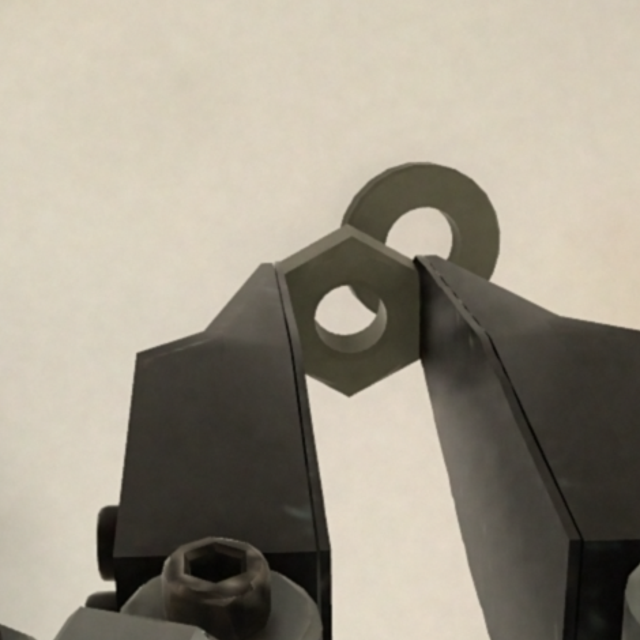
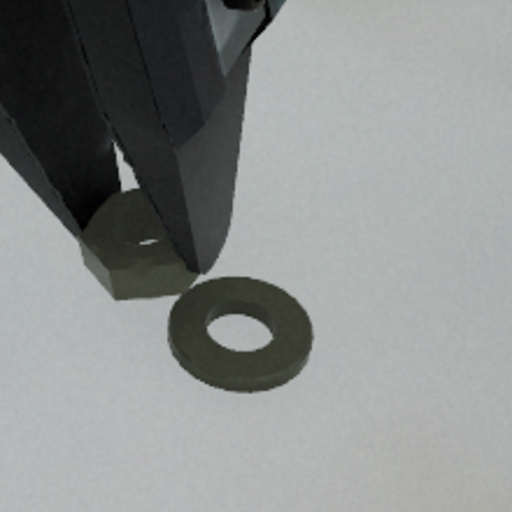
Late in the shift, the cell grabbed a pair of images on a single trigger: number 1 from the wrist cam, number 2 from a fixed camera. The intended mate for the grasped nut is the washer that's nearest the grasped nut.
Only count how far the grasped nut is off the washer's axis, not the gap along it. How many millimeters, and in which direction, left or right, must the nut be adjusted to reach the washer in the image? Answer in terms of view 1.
11 mm, right
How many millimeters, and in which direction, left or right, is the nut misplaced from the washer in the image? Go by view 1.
11 mm, left
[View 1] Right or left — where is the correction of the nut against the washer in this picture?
Right
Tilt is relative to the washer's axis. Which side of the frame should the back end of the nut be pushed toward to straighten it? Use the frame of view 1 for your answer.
Right
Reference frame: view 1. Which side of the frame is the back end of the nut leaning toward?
Left
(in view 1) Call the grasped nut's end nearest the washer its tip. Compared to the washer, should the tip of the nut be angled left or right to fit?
Left.
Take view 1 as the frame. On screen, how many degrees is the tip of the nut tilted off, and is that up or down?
4°, up
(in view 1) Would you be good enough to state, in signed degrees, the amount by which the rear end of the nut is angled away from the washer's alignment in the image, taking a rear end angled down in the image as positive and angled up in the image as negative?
+4°
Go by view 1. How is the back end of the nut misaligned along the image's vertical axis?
Tilted down
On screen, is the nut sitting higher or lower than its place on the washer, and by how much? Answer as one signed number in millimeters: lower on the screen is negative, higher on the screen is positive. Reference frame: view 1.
-4 mm
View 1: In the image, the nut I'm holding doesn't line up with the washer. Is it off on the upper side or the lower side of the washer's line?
lower
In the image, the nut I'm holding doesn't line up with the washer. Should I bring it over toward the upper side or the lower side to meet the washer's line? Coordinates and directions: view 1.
upper
